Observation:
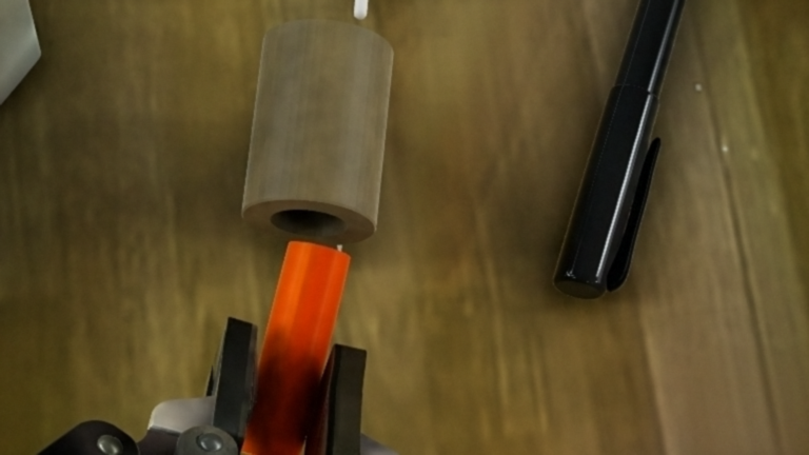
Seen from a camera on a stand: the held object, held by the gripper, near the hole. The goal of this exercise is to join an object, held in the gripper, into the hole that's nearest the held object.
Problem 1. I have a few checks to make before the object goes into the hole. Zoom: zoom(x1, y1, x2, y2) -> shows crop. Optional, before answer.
zoom(130, 75, 510, 455)
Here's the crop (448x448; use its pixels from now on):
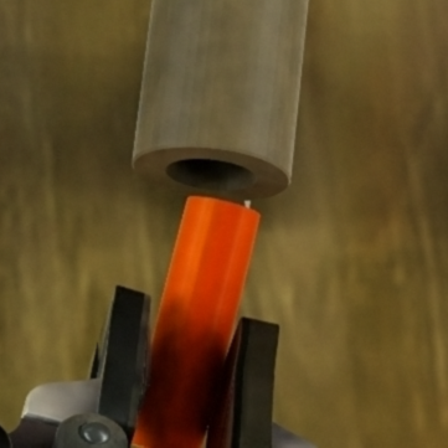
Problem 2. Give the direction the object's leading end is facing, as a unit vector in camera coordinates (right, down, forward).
[0.23, -0.96, 0.16]
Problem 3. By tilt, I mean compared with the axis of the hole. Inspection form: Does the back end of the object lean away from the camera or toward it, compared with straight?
The back end leans 10.3° away from the camera.
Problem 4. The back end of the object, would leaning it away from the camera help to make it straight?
No
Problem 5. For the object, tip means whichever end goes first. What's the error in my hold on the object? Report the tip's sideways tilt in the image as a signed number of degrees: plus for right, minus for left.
7.4°
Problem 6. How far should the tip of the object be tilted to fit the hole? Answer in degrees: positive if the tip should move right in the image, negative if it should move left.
-7.4°
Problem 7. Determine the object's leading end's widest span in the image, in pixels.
75 px
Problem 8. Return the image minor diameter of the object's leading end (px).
11 px
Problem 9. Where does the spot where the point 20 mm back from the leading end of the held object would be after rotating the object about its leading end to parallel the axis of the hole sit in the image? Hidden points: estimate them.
(212,308)
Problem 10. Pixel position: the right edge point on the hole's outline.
(256,180)
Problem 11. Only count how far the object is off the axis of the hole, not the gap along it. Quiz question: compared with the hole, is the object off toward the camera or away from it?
Away from it
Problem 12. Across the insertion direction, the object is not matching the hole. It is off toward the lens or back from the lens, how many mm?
Back from the lens, 2 mm.
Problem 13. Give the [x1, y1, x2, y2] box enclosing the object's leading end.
[187, 195, 260, 215]
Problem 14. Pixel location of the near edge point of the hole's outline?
(212,159)
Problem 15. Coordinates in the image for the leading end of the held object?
(224,205)
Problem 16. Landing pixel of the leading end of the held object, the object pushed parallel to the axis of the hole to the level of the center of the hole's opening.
(226,179)
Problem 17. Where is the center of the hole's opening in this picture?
(211,175)
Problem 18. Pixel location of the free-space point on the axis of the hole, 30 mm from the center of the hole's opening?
(193,329)
